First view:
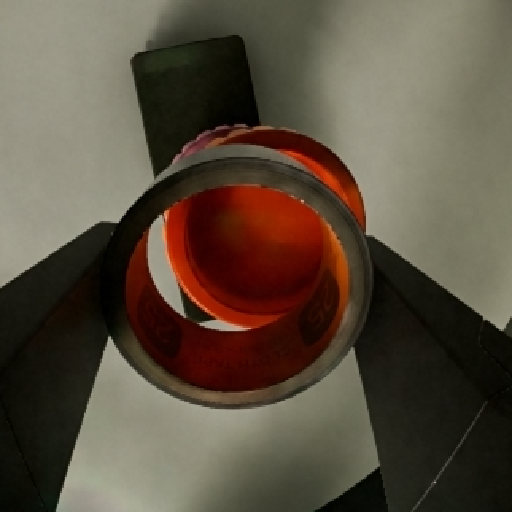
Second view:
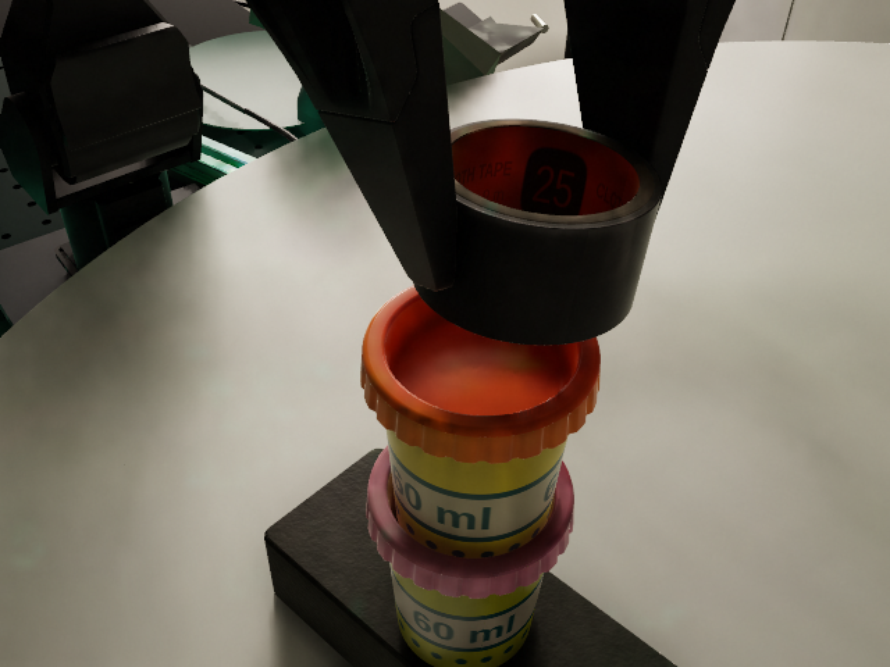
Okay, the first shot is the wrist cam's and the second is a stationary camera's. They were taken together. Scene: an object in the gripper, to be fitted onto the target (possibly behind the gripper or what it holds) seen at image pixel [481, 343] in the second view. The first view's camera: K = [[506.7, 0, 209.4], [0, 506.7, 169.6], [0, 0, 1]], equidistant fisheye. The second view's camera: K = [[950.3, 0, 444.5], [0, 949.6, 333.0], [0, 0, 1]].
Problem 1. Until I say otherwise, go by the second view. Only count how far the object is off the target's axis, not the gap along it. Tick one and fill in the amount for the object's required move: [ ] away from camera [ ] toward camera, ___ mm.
Toward camera, 7.3 mm

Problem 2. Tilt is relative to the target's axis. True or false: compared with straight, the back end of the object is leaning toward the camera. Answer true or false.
false

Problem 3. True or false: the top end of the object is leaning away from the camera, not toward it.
True

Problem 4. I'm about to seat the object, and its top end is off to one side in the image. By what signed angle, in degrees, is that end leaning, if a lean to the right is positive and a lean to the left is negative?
4°

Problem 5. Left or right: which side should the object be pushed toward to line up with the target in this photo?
left

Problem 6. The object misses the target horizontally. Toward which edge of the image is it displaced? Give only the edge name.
right

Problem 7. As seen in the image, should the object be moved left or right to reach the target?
Left
